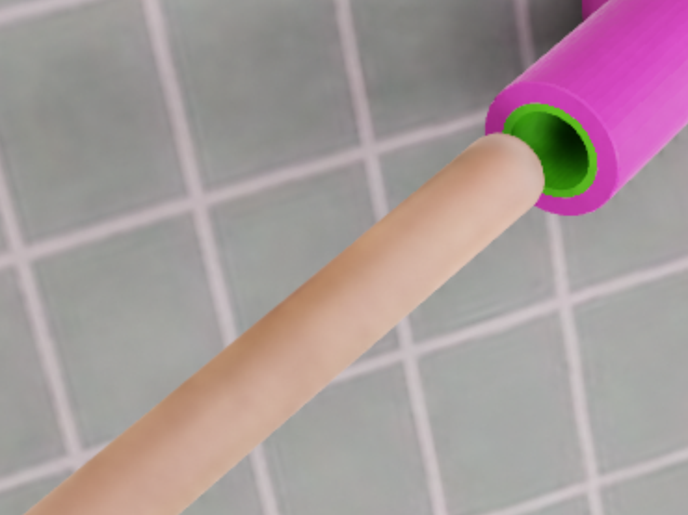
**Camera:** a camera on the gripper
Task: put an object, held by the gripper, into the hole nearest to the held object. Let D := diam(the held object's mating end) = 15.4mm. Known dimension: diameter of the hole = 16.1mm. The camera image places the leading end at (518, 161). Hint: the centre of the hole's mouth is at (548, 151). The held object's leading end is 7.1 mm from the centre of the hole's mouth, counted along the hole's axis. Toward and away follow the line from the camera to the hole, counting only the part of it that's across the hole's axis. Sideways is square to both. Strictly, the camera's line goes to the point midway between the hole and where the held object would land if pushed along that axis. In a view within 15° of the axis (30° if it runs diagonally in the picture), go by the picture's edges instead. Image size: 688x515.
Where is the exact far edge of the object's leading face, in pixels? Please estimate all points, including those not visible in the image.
(500, 177)
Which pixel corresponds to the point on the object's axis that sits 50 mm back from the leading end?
(332, 319)
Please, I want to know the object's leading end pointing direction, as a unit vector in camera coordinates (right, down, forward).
[0.71, -0.57, 0.42]
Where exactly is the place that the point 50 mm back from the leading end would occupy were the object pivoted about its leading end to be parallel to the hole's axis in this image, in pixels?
(350, 312)
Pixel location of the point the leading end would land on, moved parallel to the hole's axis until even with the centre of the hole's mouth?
(539, 142)
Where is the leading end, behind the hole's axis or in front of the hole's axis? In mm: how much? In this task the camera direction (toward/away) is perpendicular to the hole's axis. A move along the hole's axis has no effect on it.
Behind, 0.2 mm
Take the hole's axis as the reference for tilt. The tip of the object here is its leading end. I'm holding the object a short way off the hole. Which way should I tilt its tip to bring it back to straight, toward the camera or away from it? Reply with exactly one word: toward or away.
away
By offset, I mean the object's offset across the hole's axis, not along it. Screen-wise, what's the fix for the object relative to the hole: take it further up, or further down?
Take it further down on the screen.
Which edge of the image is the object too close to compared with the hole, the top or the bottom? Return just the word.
top
